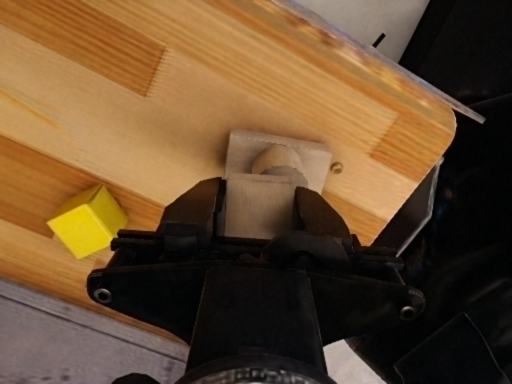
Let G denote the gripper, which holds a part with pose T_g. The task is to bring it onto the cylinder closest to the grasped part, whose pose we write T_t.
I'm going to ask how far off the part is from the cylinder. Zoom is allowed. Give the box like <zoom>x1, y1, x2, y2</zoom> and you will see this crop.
<zoom>140, 110, 340, 310</zoom>
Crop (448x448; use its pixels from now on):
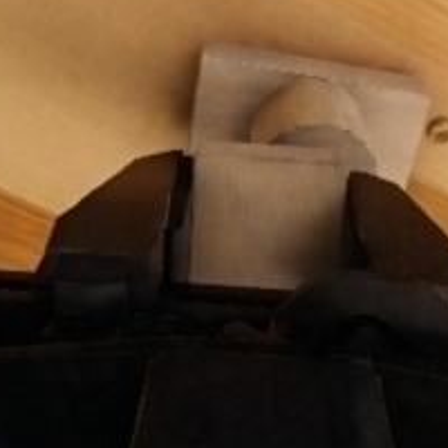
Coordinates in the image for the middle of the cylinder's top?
(315, 182)
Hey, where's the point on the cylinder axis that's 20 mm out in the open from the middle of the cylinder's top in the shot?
(321, 224)
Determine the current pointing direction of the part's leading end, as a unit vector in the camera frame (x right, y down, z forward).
[-0.01, -0.21, 0.98]
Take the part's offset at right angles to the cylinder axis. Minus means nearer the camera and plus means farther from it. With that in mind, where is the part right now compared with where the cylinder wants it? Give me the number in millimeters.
-2.1 mm
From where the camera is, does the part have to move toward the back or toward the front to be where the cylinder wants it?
back
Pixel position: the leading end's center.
(265, 215)
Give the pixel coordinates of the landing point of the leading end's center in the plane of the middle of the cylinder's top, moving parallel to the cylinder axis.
(264, 178)
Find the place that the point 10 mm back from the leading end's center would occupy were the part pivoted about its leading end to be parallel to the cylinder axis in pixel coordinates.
(265, 239)
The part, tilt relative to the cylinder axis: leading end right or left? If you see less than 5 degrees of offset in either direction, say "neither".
neither
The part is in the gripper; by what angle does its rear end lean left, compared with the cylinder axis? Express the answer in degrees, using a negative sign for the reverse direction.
-1
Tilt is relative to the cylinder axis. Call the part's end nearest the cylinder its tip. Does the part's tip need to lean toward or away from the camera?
It needs to lean toward the camera.
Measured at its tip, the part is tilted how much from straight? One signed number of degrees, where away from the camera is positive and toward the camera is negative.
+14°
